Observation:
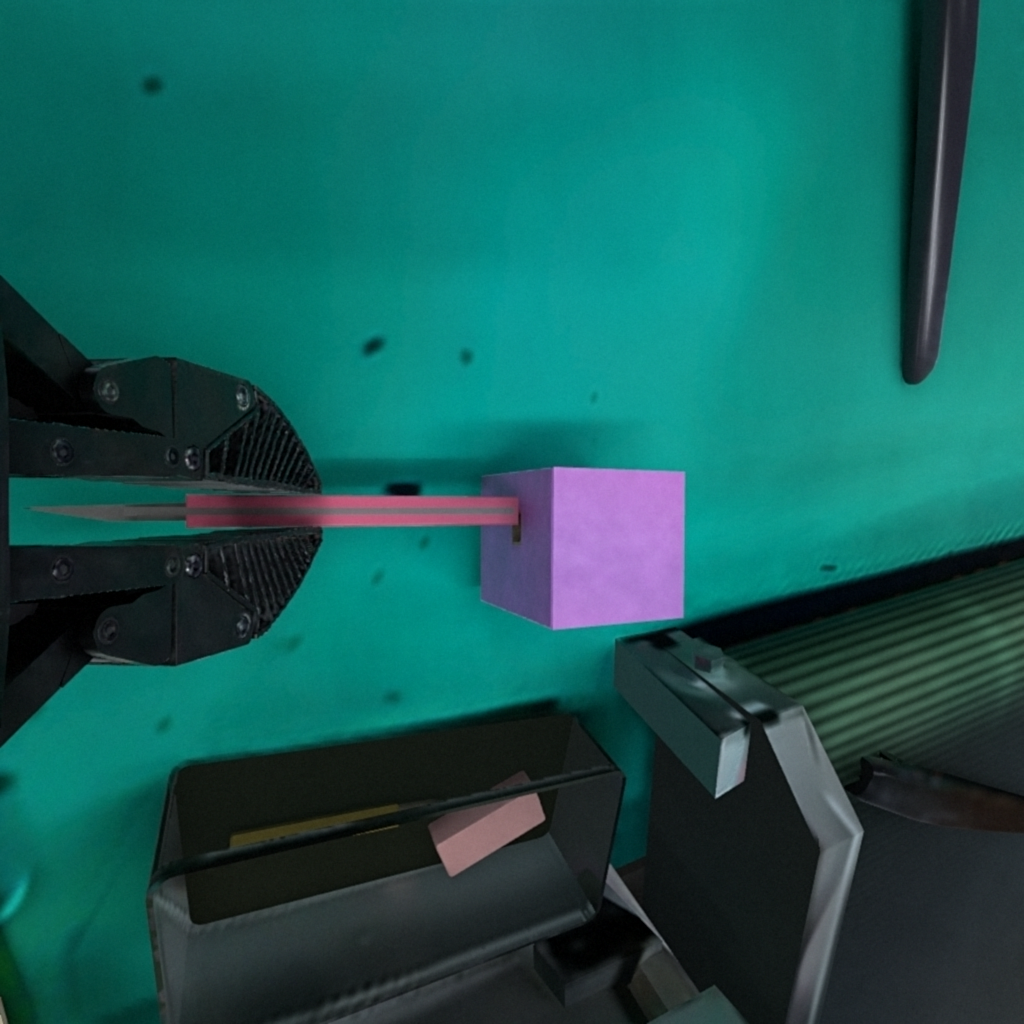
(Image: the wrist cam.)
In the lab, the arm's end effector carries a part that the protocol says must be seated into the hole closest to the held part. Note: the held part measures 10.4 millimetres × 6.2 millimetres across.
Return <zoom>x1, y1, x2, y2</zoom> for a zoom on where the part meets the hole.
<zoom>440, 460, 560, 580</zoom>
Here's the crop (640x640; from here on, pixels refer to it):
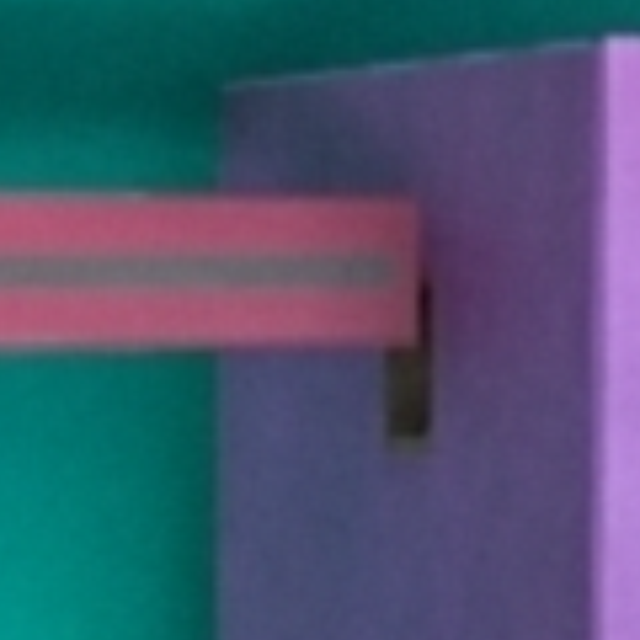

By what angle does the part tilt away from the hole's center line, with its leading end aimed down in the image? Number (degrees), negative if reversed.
0

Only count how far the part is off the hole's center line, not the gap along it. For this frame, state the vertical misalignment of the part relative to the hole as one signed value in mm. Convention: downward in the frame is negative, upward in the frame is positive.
+6.4 mm
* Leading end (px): [406, 270]
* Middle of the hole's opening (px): [409, 359]
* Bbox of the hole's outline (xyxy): [387, 277, 431, 443]
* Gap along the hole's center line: 1.3 mm
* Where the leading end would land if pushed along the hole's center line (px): [423, 270]
